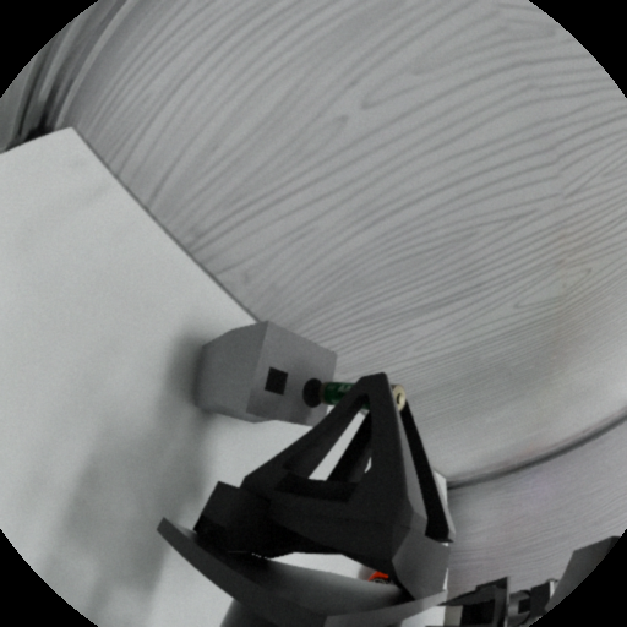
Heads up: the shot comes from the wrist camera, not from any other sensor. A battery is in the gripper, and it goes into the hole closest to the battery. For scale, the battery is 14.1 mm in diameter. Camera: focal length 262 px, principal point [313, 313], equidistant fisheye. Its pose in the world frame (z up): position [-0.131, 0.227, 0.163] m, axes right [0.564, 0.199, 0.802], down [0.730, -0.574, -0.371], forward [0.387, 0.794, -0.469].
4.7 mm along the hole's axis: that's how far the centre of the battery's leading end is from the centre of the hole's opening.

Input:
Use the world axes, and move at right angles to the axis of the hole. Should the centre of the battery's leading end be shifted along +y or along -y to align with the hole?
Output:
-y

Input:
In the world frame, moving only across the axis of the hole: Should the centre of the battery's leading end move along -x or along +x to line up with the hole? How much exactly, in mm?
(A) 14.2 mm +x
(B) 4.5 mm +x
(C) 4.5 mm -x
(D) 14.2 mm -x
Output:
C

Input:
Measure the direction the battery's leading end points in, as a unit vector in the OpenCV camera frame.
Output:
[-0.66, 0.14, 0.74]

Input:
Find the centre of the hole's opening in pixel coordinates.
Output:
[313, 392]

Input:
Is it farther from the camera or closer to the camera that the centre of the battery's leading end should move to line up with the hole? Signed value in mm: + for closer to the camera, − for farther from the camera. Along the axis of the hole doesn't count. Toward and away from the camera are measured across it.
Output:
+5.7

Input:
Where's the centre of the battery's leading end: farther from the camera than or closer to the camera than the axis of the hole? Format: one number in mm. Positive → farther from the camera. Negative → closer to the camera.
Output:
+5.7

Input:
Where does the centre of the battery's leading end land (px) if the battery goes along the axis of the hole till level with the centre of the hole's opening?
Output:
[320, 392]

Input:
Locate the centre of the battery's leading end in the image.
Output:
[326, 392]

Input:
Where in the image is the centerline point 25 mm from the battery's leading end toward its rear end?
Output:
[359, 396]

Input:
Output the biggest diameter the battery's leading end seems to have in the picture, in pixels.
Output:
23

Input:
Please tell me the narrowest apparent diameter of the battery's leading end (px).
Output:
17

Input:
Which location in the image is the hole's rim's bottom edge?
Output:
[312, 407]

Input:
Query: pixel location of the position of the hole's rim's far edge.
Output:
[324, 393]

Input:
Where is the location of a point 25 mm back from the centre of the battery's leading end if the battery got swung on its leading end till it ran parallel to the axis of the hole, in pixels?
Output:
[360, 395]

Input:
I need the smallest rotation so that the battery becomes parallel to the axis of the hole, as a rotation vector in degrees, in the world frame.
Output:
[-2, 1, 0]

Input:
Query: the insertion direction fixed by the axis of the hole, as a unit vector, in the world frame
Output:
[0.00, 0.33, -0.94]

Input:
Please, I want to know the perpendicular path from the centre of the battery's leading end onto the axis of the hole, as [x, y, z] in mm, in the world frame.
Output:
[-4.5, -3.3, -1.2]
